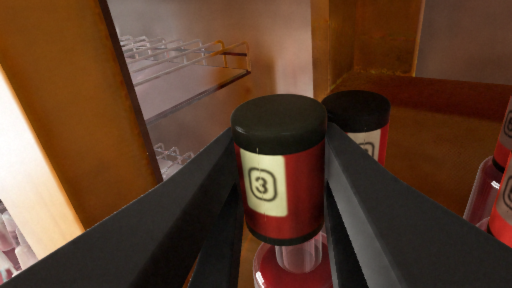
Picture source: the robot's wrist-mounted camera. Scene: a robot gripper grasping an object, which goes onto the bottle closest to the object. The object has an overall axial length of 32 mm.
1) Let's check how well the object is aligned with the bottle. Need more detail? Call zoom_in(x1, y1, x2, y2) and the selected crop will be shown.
zoom_in(200, 88, 400, 288)
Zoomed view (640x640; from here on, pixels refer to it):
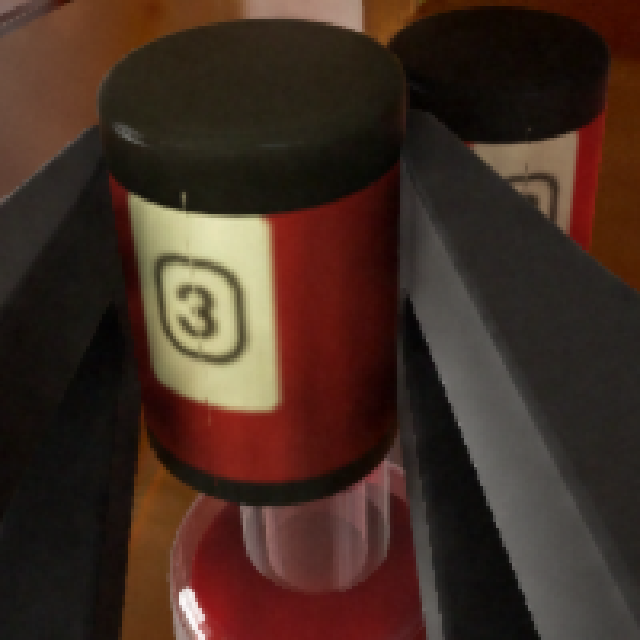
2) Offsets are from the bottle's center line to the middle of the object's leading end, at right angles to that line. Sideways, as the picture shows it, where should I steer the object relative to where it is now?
Further right
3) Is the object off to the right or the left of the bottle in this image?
The left
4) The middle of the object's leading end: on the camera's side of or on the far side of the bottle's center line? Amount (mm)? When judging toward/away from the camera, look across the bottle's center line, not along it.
Far side, 1.5 mm
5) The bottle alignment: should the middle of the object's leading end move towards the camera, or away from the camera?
Towards
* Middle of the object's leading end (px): (270, 410)
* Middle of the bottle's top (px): (310, 441)
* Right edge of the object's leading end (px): (398, 405)
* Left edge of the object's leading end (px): (145, 415)
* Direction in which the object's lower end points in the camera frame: [0.09, 0.87, 0.49]
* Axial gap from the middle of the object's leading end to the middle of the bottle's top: 2.3 mm
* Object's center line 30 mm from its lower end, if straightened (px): (245, 96)
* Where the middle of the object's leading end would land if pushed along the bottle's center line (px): (272, 430)
